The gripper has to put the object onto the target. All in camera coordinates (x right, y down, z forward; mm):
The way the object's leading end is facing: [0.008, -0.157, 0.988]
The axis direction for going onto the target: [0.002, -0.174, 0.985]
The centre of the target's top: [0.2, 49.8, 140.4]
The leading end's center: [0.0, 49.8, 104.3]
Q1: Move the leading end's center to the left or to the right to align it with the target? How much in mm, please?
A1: 0.1 mm right
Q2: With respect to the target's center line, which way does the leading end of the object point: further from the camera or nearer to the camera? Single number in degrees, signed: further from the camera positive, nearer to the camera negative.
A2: 1
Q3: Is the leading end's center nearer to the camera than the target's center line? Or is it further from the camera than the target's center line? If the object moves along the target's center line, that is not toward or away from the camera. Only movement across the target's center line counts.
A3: nearer
